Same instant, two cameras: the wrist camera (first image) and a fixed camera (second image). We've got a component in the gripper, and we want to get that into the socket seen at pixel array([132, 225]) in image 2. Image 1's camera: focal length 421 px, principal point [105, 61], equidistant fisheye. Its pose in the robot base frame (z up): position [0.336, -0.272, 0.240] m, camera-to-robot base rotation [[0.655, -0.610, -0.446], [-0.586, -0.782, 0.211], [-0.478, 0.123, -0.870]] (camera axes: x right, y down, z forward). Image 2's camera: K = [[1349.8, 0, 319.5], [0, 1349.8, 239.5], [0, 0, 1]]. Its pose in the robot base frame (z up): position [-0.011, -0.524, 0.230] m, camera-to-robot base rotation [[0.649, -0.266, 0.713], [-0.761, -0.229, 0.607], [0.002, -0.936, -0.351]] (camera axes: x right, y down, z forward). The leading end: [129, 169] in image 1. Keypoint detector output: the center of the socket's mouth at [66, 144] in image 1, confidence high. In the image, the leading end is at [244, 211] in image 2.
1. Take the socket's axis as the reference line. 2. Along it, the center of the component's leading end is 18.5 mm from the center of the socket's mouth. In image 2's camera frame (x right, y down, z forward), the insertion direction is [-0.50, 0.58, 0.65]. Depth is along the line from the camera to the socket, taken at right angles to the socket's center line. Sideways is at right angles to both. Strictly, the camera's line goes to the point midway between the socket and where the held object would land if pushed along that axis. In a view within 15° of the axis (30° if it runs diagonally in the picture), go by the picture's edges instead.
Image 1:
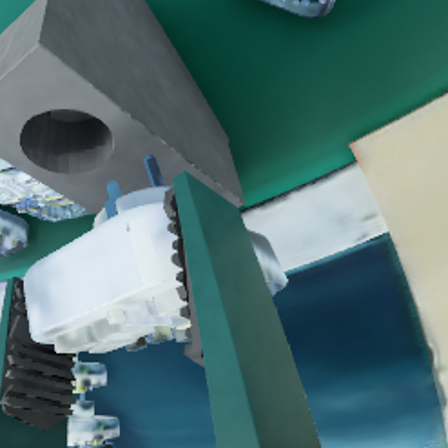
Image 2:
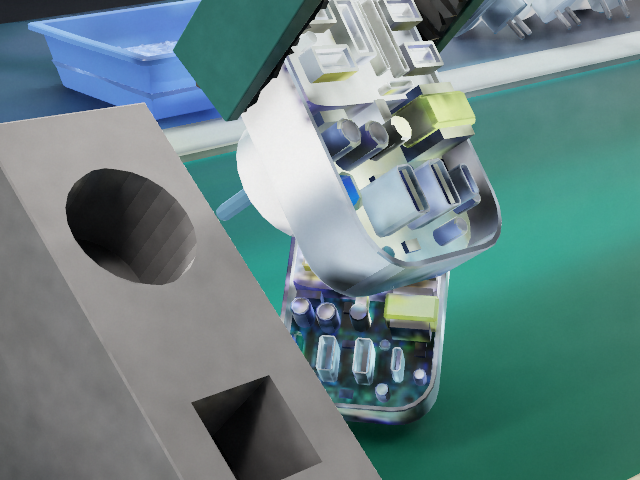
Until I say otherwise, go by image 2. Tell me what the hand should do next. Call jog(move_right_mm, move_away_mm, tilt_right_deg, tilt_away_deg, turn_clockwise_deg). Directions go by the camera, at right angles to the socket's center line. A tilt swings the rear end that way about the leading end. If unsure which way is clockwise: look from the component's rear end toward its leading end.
jog(-22.7, -11.9, -12, 2, 0)
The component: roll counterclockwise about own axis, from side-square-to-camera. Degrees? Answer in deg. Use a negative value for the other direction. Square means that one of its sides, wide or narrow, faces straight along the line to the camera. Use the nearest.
-17
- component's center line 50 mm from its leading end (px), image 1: [167, 292]
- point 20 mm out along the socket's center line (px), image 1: [64, 181]
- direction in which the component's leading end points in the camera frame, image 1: [-0.21, -0.65, 0.73]
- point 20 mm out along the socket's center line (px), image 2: [162, 182]
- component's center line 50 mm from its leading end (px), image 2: [362, 128]
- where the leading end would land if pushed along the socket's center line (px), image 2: [214, 249]
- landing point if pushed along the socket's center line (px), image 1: [127, 134]
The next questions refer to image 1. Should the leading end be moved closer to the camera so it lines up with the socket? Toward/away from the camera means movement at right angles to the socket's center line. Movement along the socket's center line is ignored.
no
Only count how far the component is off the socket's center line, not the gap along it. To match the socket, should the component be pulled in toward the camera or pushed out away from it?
Pushed out
